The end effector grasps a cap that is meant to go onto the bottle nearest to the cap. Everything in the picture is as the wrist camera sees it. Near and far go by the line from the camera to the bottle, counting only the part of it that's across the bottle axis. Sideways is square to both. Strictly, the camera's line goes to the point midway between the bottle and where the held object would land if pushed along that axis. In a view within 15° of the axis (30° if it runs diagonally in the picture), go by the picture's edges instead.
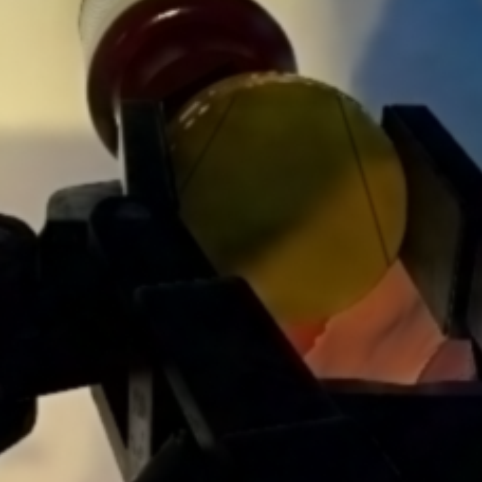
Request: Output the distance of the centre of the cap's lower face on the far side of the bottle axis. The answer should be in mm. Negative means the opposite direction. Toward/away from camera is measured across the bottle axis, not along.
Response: 2.7

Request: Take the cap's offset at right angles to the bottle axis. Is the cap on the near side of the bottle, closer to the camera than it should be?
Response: No

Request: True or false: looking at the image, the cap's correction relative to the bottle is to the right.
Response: False

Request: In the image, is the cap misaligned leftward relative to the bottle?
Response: No

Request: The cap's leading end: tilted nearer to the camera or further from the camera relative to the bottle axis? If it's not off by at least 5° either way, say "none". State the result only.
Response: further

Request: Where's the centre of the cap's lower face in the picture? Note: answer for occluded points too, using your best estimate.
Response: (264,184)

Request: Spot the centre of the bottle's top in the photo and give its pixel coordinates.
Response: (211,127)

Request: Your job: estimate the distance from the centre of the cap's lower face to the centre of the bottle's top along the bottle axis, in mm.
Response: 29.2

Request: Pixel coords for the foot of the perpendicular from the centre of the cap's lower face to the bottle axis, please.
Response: (238,181)

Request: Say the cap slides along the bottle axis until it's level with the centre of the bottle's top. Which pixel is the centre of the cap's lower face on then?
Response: (234,130)
